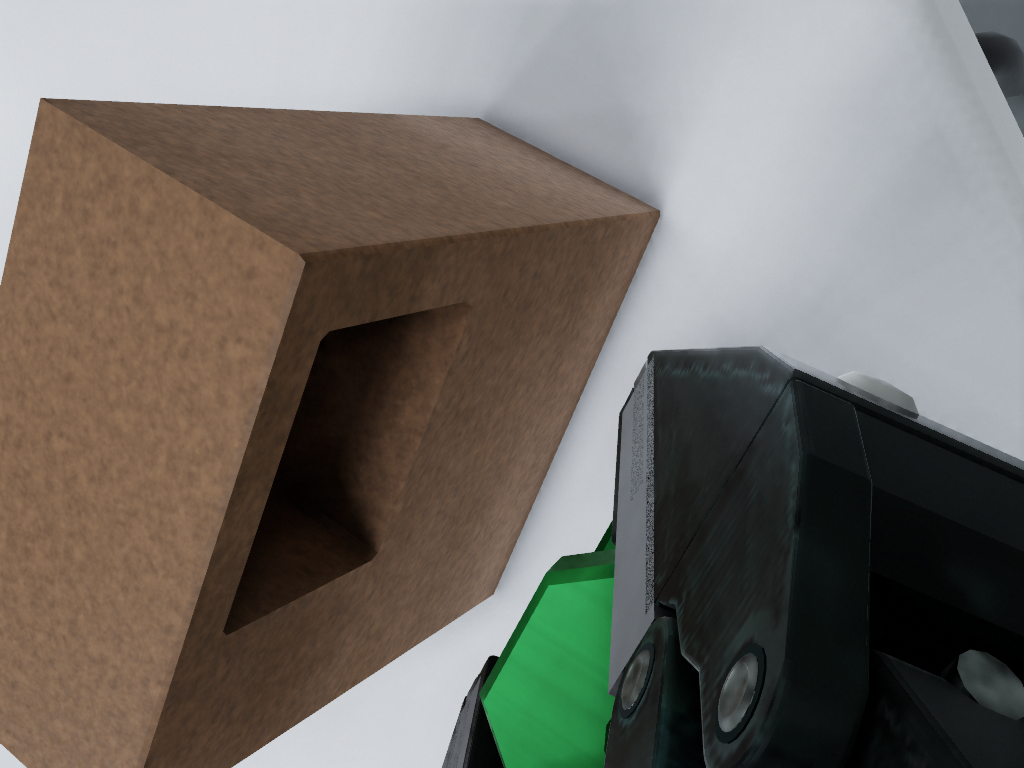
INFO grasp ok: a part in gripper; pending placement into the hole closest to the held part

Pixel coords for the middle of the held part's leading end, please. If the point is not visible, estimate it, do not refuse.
[566, 577]

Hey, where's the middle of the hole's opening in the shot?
[353, 462]

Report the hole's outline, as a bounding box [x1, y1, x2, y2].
[220, 299, 475, 638]

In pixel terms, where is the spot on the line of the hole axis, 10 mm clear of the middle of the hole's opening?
[432, 515]

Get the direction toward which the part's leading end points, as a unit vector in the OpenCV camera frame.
[-0.81, -0.53, 0.24]

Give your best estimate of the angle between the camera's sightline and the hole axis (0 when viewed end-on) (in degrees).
64.8

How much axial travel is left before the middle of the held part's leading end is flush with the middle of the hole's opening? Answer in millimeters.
25 mm

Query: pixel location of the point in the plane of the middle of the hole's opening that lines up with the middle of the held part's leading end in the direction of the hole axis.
[359, 440]

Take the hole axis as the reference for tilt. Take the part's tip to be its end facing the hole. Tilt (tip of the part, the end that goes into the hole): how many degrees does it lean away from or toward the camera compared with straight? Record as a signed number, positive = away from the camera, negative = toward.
-6.9°

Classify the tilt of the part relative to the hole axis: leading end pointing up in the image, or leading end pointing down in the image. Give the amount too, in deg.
1.2 degrees up

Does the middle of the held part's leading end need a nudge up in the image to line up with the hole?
no

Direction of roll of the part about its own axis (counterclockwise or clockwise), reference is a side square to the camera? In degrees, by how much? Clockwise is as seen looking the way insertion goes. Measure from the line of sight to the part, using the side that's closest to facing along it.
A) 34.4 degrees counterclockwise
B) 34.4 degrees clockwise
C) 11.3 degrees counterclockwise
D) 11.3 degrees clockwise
A

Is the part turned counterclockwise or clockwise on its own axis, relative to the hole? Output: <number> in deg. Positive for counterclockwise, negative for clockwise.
3.8

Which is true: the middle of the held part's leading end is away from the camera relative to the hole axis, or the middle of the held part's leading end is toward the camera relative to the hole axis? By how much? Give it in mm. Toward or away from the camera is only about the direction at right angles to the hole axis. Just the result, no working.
2 mm toward
